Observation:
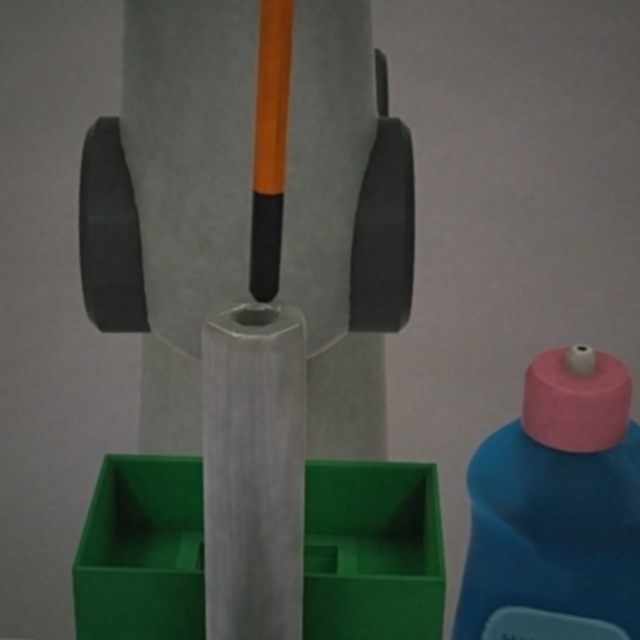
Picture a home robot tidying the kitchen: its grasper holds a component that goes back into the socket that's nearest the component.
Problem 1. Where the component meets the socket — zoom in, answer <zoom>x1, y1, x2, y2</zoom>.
<zoom>180, 190, 360, 370</zoom>
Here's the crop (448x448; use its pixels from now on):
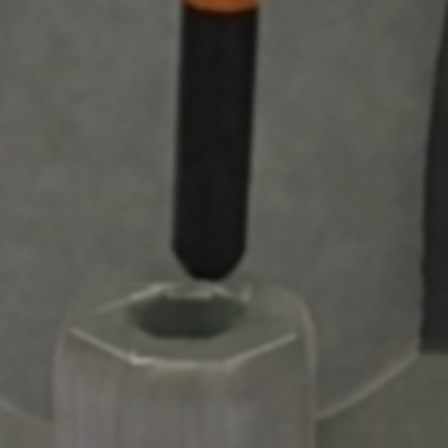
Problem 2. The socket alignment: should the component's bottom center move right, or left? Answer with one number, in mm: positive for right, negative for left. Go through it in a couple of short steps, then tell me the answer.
Bottom at (208, 274), socket at (185, 311)
Gap along the axis ≈ 3.0 mm
Pushed straight in, it lands at (208, 304)
Its miss has a component of 22.7 px right
Scale that way ≈ 10.71 px/mm
Offset = 22.7 / 10.71 = 2.1 mm
Answer: -2.1
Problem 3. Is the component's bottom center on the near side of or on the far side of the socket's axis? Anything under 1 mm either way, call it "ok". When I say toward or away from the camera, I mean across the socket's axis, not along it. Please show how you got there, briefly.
Bottom at (208, 274), socket at (185, 311)
Gap along the axis ≈ 3.0 mm
Pushed straight in, it lands at (208, 304)
Its miss has a component of 7.3 px to the far side
Scale that way ≈ 4.66 px/mm
Offset = 7.3 / 4.66 = 1.6 mm
Answer: Far side
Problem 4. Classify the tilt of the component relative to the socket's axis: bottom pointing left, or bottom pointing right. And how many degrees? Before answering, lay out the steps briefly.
Bottom at (208, 274)
10 mm back along its center line: (213, 176)
If it were straight, that would be at (208, 176)
The difference has a component of 4.4 px right
At about 10.86 px/mm, that's 4.4 / 10.86 = 0.4 mm
Its top leans asin(0.4 / 10) = 2° that way, so its bottom points left
Answer: 2° left
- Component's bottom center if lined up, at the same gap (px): (185, 282)
